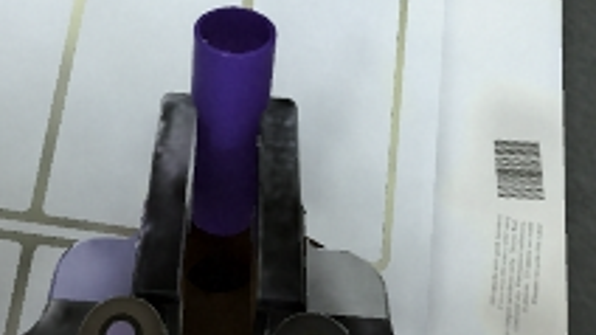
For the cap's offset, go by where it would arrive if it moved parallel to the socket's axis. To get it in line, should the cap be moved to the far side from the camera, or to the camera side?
To the camera side, 8.1 mm.
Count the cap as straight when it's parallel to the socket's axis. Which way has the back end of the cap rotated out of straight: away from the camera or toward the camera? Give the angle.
Away from the camera, 6°
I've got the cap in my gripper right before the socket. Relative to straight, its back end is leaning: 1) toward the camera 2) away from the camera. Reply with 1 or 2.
2
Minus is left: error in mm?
0.9 mm
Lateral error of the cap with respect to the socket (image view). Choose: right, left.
Right
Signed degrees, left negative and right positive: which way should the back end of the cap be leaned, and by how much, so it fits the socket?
-4°
